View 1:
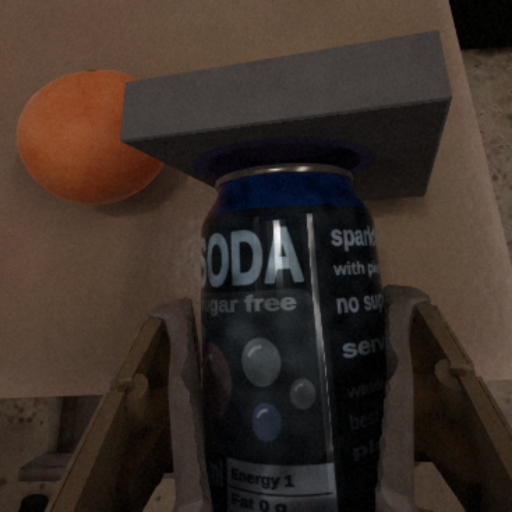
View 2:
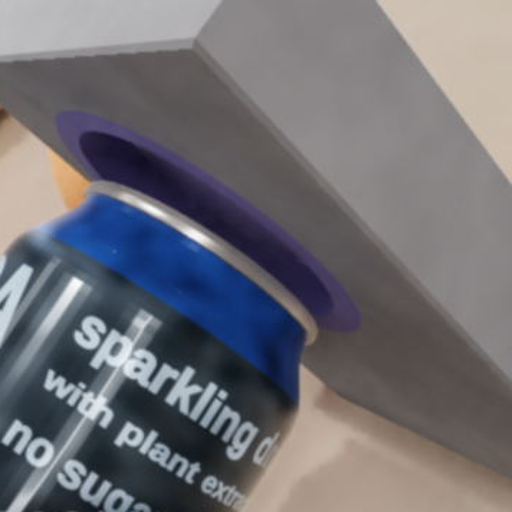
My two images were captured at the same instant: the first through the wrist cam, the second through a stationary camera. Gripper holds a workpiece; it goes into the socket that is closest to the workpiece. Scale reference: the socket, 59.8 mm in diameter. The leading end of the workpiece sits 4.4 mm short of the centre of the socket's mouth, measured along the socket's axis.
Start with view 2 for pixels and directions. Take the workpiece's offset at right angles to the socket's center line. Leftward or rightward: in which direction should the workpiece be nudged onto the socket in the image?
Leftward
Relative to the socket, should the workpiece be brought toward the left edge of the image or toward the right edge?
It should be brought toward the left edge.
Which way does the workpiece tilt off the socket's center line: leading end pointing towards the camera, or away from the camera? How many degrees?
0 deg
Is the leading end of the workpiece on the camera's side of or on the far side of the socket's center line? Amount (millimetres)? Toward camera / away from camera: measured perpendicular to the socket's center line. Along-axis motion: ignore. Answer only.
far side, 3.9 mm
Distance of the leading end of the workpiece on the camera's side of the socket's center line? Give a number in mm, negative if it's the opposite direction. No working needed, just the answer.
-3.9
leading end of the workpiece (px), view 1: (283, 179)
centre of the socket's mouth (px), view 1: (283, 165)
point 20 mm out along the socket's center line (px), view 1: (286, 217)
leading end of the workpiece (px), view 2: (202, 259)
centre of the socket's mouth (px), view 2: (203, 228)
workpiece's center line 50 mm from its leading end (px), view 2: (62, 472)
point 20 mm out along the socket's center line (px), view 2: (145, 311)
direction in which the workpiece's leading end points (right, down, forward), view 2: [0.55, -0.83, 0.13]
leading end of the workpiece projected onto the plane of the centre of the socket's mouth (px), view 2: (214, 241)
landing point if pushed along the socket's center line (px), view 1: (283, 169)
